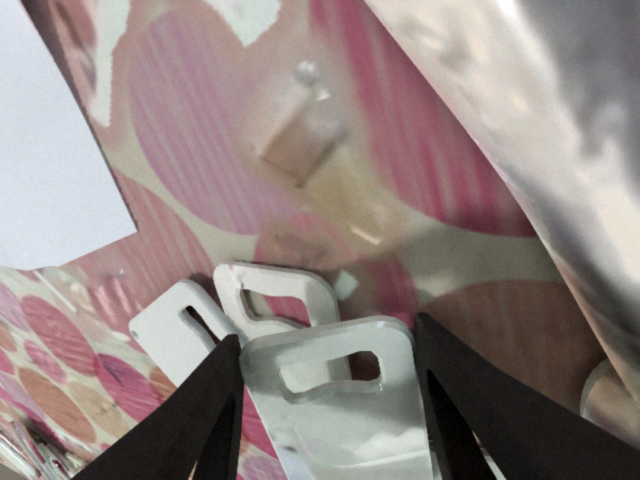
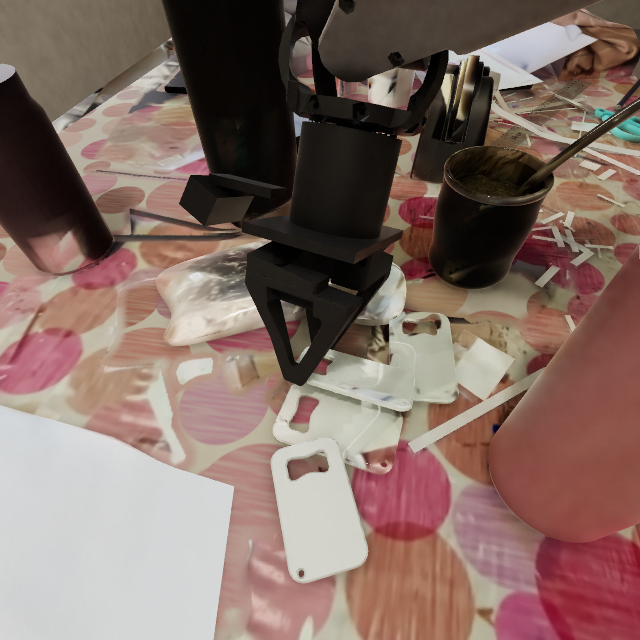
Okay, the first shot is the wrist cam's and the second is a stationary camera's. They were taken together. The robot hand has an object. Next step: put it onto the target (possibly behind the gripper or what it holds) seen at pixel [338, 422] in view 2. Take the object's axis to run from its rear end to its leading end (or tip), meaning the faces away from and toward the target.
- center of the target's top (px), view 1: [287, 364]
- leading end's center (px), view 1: [345, 420]
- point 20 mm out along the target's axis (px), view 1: [257, 406]
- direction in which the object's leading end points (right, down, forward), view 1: [-0.02, -0.51, 0.86]
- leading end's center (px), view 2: [353, 378]
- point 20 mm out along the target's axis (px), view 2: [337, 409]
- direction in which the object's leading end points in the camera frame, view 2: [-0.16, 0.90, 0.41]
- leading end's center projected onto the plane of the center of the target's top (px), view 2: [353, 387]
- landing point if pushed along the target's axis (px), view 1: [361, 388]

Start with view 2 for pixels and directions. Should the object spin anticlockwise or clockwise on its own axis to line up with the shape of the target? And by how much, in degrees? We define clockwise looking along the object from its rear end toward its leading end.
2° clockwise

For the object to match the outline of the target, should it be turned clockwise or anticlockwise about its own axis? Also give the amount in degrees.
2° clockwise

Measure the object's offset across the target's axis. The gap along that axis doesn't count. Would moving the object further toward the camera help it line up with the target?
Yes

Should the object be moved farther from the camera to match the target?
No

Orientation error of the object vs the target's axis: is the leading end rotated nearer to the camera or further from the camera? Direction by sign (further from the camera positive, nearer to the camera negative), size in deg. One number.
-26

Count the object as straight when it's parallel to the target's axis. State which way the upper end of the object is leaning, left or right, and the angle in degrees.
Right, 9 degrees

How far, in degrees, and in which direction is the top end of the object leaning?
9° to the right

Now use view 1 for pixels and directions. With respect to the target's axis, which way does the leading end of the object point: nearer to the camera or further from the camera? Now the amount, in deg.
13° further

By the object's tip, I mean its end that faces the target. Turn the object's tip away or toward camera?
toward
